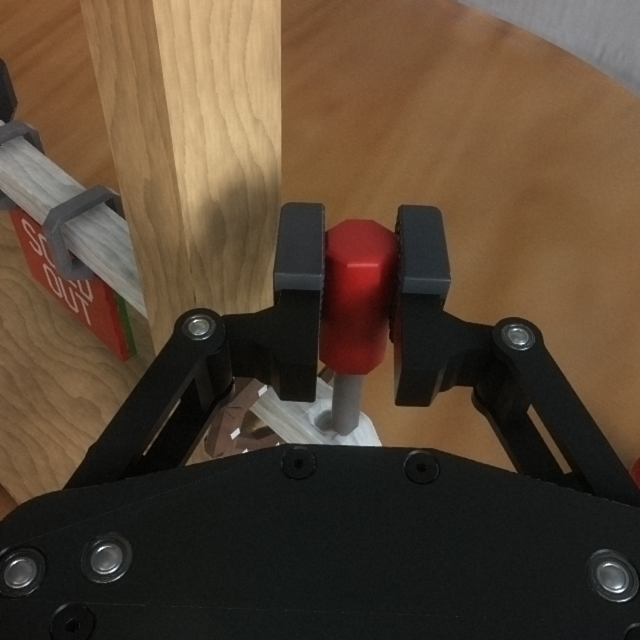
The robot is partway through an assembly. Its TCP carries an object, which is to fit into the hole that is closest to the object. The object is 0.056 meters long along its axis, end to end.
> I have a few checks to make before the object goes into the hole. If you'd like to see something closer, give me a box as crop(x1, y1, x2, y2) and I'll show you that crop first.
crop(240, 290, 450, 500)
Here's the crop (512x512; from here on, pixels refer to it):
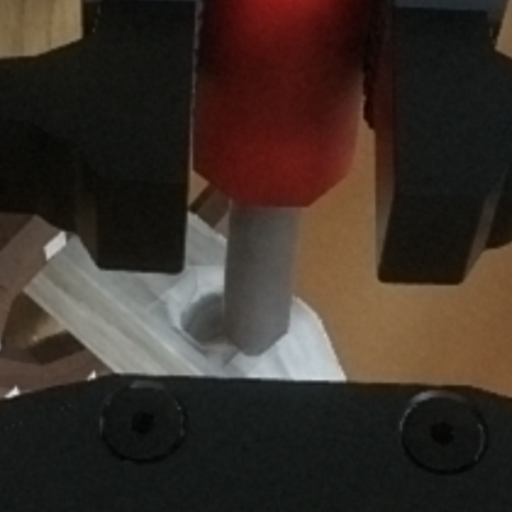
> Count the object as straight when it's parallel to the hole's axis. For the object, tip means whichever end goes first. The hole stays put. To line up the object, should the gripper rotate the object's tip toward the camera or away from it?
Rotate the tip 4.4° away from the camera.
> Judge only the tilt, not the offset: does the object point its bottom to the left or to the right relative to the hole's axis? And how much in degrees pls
0.7° right
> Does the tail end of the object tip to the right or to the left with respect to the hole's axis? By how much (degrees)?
0.7° left
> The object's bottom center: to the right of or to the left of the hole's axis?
right
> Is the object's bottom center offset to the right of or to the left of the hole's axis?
right
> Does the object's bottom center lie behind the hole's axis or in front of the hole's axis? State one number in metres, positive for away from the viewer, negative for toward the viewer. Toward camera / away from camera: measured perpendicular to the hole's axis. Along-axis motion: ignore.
-0.0054
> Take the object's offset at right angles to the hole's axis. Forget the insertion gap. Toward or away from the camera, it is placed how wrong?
Too much toward the camera
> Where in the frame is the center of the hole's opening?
(217, 308)
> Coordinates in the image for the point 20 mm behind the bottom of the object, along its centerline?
(265, 206)
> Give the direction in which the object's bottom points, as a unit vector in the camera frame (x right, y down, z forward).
[-0.03, 0.70, 0.71]
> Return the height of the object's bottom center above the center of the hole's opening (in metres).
0.0025
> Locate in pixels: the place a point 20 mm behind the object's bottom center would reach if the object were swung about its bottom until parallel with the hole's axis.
(266, 221)
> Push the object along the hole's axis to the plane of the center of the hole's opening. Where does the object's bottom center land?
(250, 361)
